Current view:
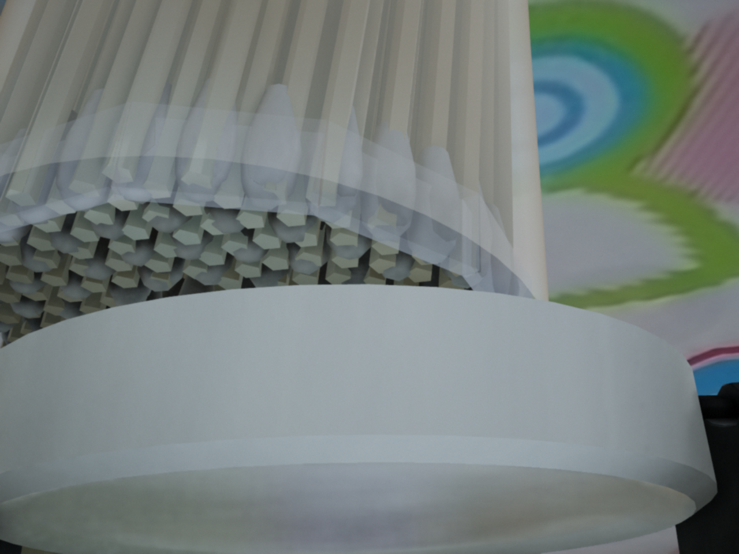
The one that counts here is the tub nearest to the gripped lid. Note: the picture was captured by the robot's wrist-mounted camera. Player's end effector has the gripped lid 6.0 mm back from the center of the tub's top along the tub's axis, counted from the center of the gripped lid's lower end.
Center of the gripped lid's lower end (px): [341, 417]
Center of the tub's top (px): [241, 357]
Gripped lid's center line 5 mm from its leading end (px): [342, 479]
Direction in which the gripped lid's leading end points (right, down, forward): [-0.03, -0.91, 0.41]
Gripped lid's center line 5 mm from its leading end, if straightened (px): [336, 477]
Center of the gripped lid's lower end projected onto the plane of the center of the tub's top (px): [346, 351]
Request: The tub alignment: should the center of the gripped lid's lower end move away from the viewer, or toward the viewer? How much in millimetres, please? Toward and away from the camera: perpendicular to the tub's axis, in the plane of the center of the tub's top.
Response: Away, 3.4 mm
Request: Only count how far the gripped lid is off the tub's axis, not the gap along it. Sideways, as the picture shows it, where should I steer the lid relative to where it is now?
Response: Further left
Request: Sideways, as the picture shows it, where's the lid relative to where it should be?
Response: Too far right
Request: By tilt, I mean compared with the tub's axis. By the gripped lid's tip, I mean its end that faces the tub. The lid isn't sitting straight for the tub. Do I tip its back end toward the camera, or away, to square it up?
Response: Toward
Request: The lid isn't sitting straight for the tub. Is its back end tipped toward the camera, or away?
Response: Away
